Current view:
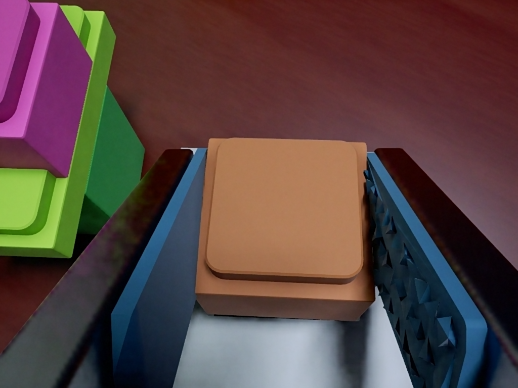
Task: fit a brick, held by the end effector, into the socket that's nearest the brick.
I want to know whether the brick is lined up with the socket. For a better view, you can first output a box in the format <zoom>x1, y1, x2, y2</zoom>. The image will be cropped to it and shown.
<zoom>130, 88, 430, 388</zoom>
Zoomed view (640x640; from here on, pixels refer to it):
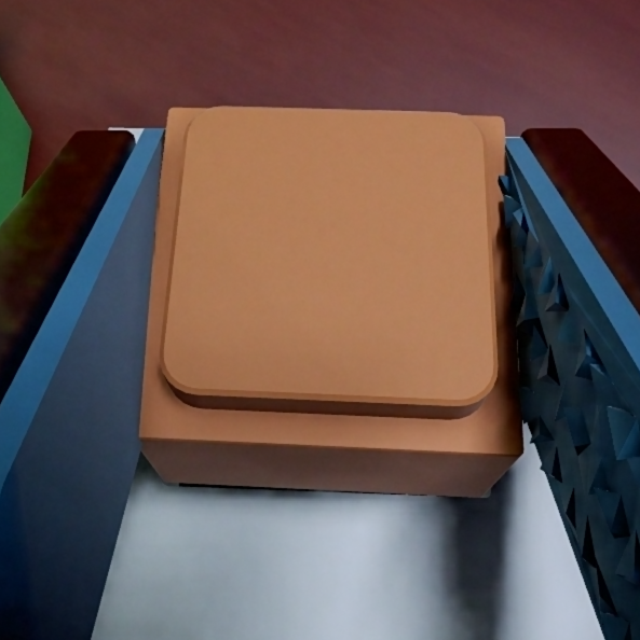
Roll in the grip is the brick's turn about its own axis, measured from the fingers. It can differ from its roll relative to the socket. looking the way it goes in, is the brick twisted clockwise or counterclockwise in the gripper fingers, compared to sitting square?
clockwise
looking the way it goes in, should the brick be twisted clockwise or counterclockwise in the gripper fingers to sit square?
counterclockwise
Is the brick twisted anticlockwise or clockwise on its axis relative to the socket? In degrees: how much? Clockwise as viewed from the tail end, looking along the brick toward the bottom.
Clockwise, 1 degree
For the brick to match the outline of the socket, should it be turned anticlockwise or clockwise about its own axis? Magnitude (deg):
Anticlockwise, 1 degree
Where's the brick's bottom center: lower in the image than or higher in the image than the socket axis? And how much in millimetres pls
Lower, 2.2 mm
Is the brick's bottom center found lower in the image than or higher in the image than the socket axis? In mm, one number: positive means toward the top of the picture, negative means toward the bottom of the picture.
-2.2
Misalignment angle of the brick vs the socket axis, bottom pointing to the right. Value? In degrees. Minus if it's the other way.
0
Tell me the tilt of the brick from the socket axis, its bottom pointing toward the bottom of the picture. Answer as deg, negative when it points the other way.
4
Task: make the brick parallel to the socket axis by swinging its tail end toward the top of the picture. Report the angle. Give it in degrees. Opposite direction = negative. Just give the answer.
-4
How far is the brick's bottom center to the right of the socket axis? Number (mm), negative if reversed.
-0.4
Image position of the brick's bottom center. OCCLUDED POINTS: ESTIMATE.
(326, 336)
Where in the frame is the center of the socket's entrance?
(328, 332)
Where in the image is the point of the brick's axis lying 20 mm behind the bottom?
(329, 260)
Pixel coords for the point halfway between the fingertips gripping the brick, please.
(325, 223)
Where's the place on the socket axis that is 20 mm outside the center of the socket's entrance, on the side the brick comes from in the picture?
(334, 276)
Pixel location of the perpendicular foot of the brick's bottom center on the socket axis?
(329, 316)
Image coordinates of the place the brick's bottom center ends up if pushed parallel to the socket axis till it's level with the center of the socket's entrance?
(325, 351)
